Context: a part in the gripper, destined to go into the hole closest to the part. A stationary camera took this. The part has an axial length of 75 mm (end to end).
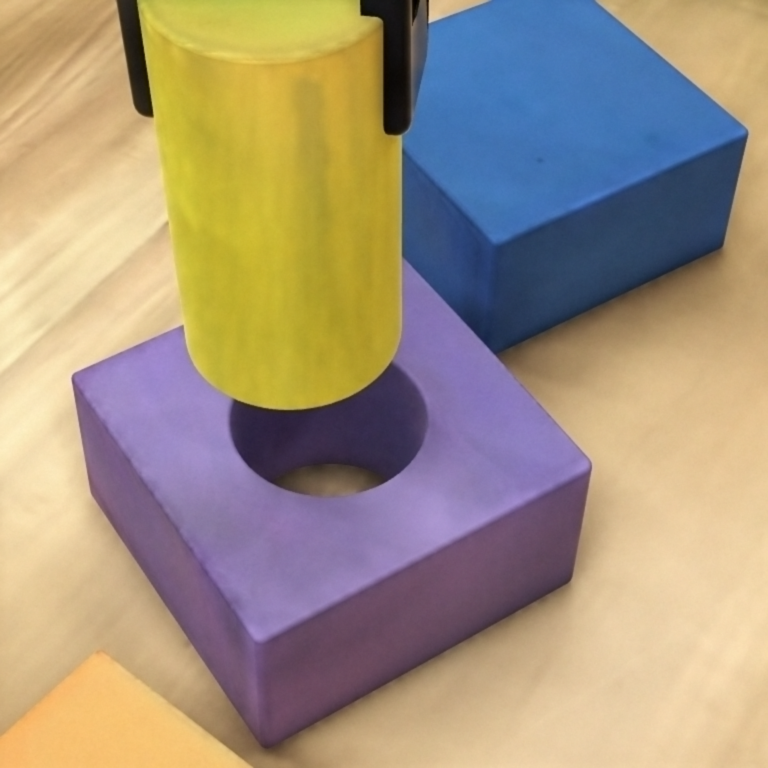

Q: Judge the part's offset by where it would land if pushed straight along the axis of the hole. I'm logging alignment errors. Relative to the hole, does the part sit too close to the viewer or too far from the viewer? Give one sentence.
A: It sits too close to the viewer.

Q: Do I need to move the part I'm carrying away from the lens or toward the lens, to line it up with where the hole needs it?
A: I need to move it away from the lens.

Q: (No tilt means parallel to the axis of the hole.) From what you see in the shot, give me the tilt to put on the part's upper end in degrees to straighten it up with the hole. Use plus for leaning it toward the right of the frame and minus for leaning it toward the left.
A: 2°

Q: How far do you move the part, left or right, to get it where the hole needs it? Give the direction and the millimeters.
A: 6.3 mm right

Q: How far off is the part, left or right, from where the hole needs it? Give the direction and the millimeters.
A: 6.3 mm left

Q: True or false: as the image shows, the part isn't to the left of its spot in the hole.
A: False
